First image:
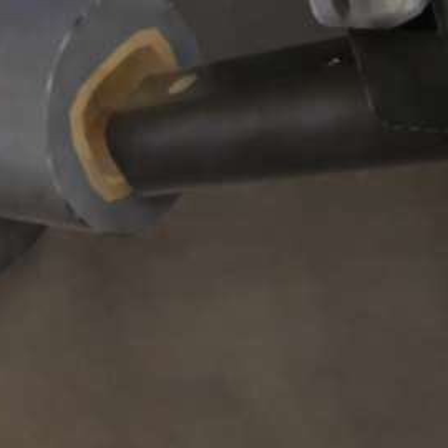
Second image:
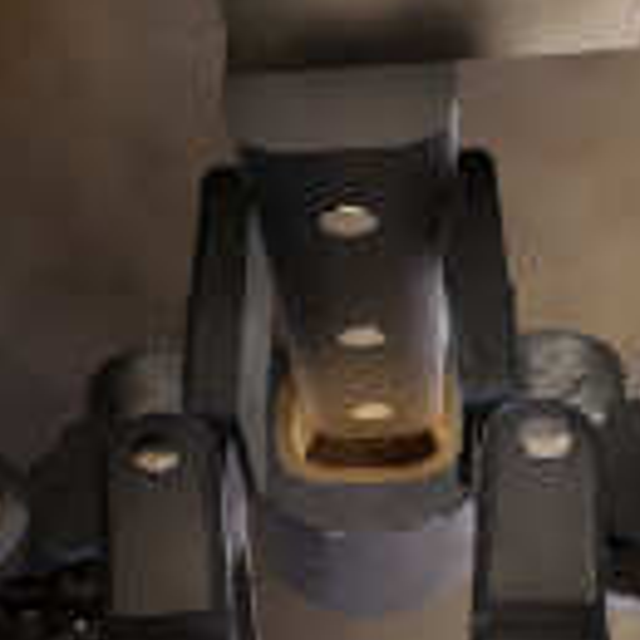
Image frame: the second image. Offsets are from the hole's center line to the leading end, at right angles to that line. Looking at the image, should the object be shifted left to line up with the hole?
Yes

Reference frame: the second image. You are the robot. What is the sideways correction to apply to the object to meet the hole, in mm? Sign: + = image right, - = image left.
-2 mm

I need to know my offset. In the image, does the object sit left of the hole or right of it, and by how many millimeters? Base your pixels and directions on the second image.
Right of it, 2 mm

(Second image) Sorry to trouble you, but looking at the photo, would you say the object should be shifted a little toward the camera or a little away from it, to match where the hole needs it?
toward

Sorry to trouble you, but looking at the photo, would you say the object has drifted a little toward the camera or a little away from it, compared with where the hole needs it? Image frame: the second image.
away

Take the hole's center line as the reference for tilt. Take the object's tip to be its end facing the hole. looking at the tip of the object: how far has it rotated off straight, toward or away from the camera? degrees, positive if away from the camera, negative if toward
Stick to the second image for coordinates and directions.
+14°

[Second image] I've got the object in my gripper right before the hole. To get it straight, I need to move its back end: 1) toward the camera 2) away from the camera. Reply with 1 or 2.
2

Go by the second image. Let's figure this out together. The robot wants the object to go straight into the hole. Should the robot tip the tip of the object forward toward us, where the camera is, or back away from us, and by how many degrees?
Forward toward us, 14 degrees.
